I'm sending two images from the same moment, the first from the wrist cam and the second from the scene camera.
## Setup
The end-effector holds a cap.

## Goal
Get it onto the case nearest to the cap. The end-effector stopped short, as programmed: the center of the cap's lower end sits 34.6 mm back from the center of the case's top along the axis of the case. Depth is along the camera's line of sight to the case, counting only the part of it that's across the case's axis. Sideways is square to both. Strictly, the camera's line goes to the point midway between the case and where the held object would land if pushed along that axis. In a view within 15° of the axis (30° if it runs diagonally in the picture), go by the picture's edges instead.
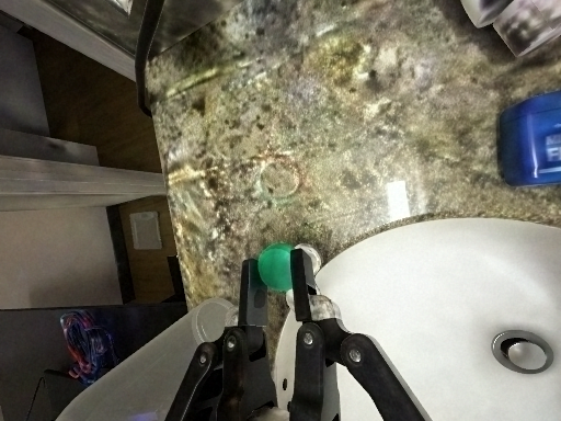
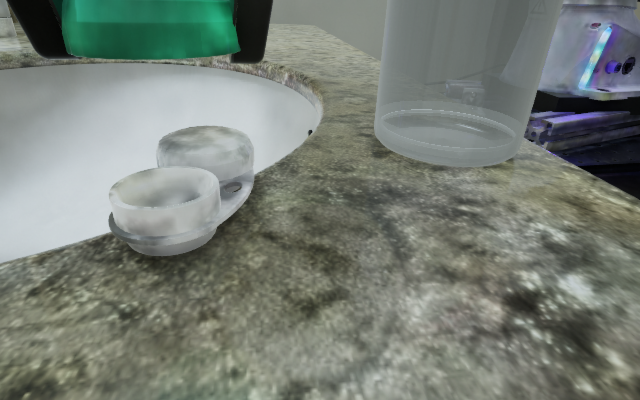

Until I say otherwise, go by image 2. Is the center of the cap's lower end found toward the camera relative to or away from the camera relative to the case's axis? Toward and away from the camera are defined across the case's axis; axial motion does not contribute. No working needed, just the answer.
toward
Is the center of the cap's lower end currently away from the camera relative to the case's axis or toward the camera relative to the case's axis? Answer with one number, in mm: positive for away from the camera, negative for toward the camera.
-12.1
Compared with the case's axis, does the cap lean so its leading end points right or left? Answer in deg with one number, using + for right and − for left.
1
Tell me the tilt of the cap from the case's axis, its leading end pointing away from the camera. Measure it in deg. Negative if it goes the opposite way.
-2
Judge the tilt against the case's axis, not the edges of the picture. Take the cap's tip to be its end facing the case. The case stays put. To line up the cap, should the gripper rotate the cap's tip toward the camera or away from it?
Rotate the tip 2° away from the camera.
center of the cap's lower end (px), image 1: (282, 264)
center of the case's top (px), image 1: (303, 263)
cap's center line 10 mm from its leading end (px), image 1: (277, 270)
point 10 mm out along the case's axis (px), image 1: (301, 267)
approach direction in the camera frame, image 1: [0.34, -0.08, 0.94]
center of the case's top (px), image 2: (165, 185)
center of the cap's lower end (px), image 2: (160, 50)
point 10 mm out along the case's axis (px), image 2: (160, 148)
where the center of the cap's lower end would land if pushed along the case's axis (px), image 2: (182, 204)
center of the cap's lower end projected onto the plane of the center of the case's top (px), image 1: (295, 250)
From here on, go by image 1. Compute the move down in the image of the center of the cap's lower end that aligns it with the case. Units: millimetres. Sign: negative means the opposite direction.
9.8
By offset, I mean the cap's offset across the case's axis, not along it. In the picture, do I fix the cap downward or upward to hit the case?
Fix it downward in the picture.
